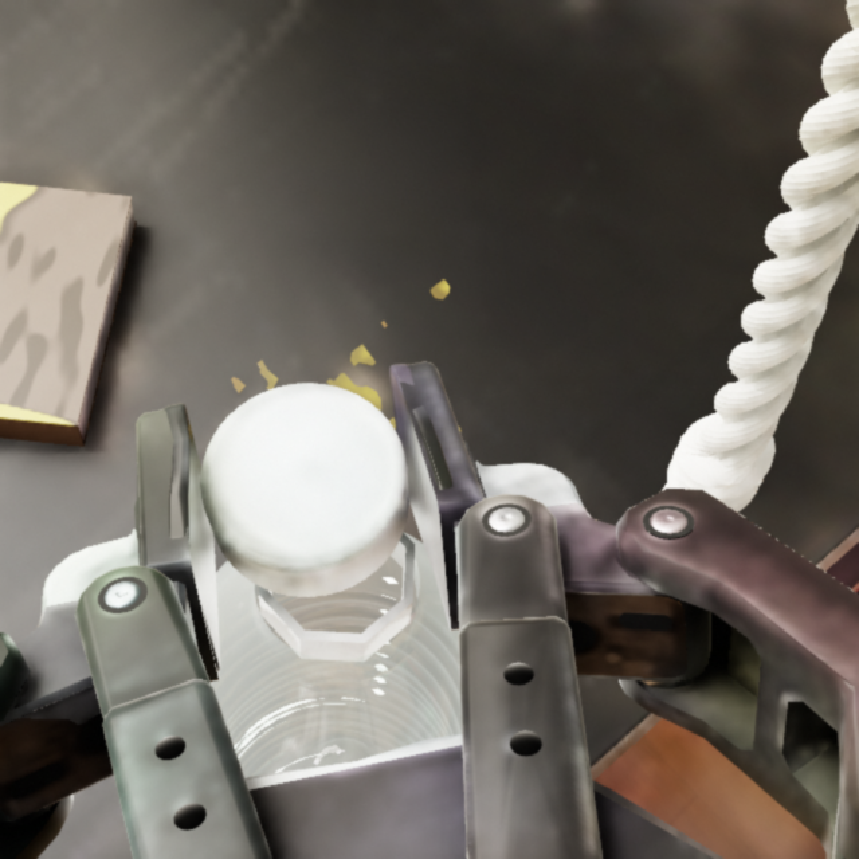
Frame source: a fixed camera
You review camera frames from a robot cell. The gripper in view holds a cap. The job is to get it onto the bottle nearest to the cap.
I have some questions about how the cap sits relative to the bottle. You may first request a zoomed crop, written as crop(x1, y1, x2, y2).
crop(110, 290, 520, 700)
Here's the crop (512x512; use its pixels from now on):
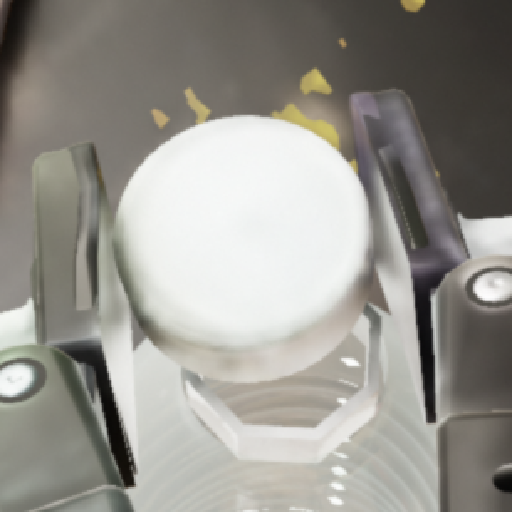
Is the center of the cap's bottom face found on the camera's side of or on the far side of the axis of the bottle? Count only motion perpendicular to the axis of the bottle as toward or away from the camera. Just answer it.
Far side
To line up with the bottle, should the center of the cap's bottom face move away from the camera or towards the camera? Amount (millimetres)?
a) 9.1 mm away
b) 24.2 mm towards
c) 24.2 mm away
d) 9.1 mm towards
d
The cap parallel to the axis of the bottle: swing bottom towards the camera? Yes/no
Yes
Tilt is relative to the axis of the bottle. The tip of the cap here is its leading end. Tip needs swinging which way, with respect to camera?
Toward the camera.
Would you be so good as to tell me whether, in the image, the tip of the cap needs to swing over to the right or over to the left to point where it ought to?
It needs to swing 5° over to the left.
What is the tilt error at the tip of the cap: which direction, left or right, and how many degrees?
Right, 5°
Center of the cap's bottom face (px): [250, 266]
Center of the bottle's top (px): [284, 346]
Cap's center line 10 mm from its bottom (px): [242, 232]
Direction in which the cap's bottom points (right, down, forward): [0.01, 0.44, 0.90]
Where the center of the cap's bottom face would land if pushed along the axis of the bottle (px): [250, 278]
